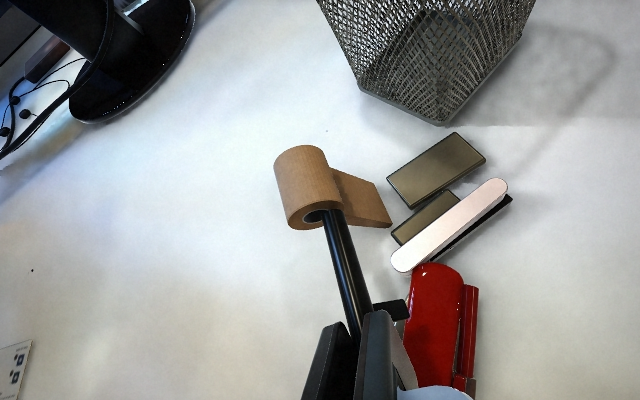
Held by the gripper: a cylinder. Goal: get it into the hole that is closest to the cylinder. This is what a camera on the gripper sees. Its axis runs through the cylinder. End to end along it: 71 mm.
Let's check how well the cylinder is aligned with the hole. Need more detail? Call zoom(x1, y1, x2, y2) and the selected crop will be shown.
zoom(270, 180, 400, 310)
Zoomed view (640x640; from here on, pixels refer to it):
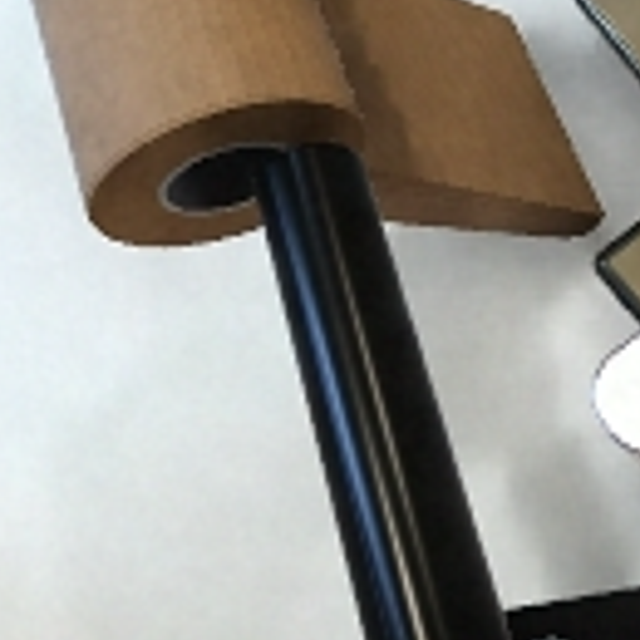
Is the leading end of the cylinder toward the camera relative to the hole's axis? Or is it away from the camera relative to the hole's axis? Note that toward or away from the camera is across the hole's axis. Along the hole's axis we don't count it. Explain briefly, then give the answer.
Leading end at (307, 169), hole at (229, 179)
Gap along the axis ≈ 3.0 mm
Pushed straight in, it lands at (295, 137)
Its miss has a component of 18.7 px toward the camera
Scale that way ≈ 5.46 px/mm
Offset = 18.7 / 5.46 = 3.4 mm
Answer: Toward
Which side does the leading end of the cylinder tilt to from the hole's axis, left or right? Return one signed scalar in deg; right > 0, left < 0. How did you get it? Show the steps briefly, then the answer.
Leading end at (307, 169)
30 mm back along its center line: (413, 555)
If it were straight, that would be at (444, 554)
The difference has a component of 30.2 px left
At about 15.13 px/mm, that's 30.2 / 15.13 = 2.0 mm
Its tail end leans asin(2.0 / 30) = 4° that way, so its leading end points right
Answer: 4
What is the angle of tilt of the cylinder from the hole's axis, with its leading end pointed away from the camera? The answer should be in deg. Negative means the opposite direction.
5
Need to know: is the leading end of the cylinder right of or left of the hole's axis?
Right
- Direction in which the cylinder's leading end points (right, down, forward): [-0.21, -0.81, 0.55]
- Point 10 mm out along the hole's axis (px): (265, 290)
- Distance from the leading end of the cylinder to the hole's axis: 7.0 mm
